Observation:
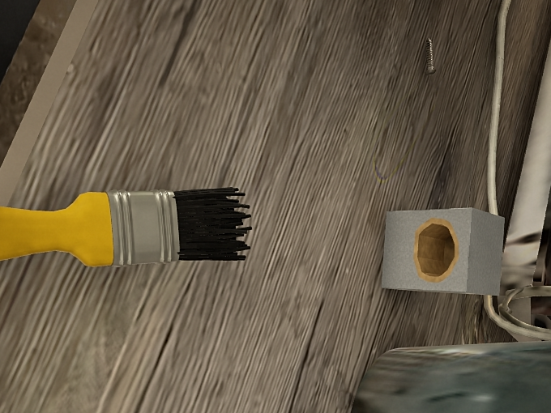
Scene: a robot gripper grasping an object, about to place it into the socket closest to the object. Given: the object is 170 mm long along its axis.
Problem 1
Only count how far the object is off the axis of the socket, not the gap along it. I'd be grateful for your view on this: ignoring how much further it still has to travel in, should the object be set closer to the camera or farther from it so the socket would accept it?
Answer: farther
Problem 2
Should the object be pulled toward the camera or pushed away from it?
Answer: pushed
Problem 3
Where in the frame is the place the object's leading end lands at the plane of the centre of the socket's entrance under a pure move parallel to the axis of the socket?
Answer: (441, 257)
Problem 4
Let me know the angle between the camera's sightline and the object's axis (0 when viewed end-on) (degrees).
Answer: 54.4°
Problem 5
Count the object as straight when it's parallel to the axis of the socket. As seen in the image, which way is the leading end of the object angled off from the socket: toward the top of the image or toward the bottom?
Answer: top
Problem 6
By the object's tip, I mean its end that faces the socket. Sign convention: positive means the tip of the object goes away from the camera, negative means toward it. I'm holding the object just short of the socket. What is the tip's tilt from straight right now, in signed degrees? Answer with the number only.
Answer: -10.3
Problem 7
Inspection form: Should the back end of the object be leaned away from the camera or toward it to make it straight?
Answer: The back end should be leaned 10.3° toward the camera.
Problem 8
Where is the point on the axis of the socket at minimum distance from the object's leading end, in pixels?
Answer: (234, 212)
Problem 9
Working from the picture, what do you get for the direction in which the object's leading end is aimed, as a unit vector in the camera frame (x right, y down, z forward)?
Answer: [0.85, -0.09, 0.51]
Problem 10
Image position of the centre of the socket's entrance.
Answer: (436, 249)
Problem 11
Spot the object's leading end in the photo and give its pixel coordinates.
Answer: (240, 223)
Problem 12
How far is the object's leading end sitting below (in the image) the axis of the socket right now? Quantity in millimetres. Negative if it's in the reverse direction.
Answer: 3.7
